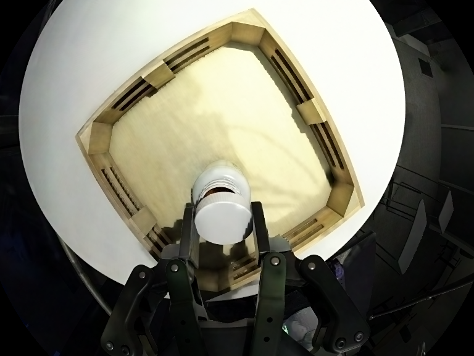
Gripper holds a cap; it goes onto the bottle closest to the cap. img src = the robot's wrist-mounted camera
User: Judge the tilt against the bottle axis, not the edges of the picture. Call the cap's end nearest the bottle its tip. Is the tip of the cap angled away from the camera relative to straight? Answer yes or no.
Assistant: no
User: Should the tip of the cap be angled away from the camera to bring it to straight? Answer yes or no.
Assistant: yes
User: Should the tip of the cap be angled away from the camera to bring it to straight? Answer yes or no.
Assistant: yes
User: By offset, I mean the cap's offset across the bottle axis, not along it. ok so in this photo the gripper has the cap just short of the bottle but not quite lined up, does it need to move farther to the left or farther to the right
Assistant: farther to the left
